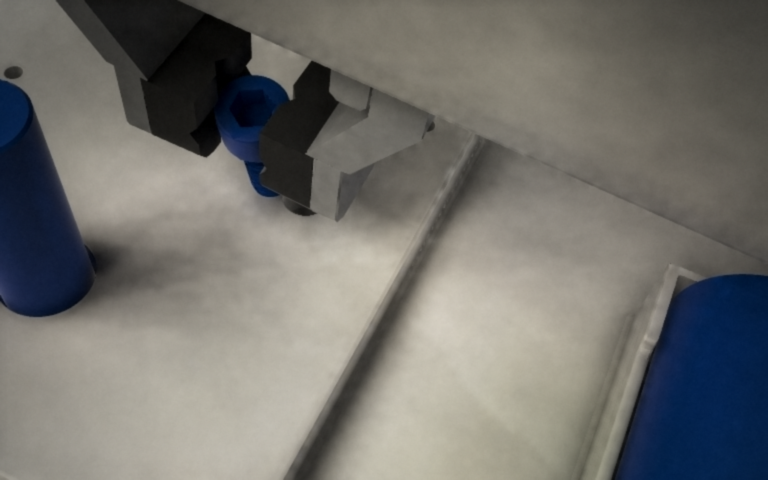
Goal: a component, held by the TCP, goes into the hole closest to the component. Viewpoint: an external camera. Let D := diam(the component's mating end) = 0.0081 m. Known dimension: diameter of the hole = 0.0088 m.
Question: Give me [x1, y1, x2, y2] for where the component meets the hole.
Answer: [150, 30, 370, 250]
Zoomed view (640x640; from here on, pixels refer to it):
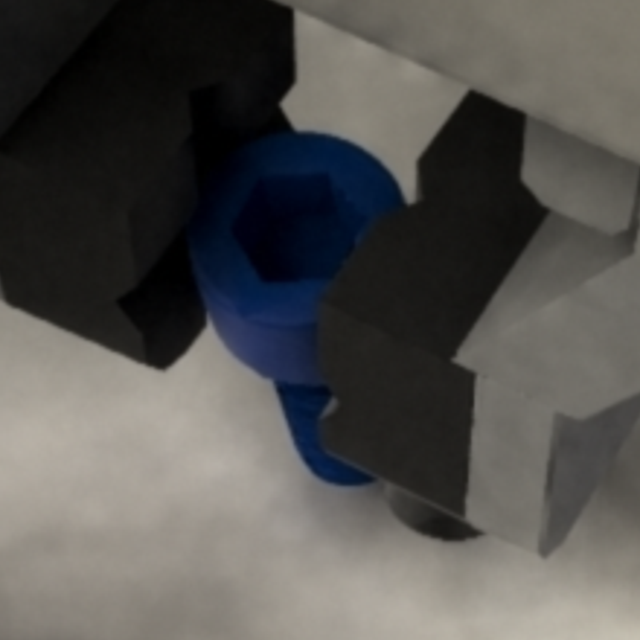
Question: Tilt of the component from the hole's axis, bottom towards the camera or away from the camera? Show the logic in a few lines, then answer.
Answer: If it were straight, the component would be seen about 39° from end-on
It's seen about 25° from end-on
Its back end leans 39 - 25 = 14° towards the camera, so its bottom points away from the camera
So: Away
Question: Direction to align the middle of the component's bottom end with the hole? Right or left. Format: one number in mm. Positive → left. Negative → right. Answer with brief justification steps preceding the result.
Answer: Bottom at (354, 431), hole at (453, 485)
Gap along the axis ≈ 2.0 mm
Pushed straight in, it lands at (355, 449)
Its miss has a component of 97.5 px left
Scale that way ≈ 14.89 px/mm
Offset = 97.5 / 14.89 = 6.5 mm
So: -6.5
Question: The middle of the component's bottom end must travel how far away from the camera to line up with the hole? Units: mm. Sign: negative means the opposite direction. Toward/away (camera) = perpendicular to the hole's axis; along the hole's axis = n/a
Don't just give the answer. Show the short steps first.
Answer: Bottom at (354, 431), hole at (453, 485)
Gap along the axis ≈ 2.0 mm
Pushed straight in, it lands at (355, 449)
Its miss has a component of 36.7 px away from the camera
Scale that way ≈ 11.66 px/mm
Offset = 36.7 / 11.66 = 3.1 mm
So: -3.1
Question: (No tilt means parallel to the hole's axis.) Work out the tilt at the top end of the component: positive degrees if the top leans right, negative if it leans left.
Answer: -5°
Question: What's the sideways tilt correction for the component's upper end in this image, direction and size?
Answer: Right, 5°
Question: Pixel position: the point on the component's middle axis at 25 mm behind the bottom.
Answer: (304, 252)
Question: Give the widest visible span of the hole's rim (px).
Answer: 132 px
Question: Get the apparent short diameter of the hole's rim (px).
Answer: 103 px
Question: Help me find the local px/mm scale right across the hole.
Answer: 14.9
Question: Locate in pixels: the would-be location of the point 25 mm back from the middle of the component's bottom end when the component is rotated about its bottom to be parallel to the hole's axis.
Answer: (342, 162)
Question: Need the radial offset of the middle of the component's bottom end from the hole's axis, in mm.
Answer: 7.3 mm
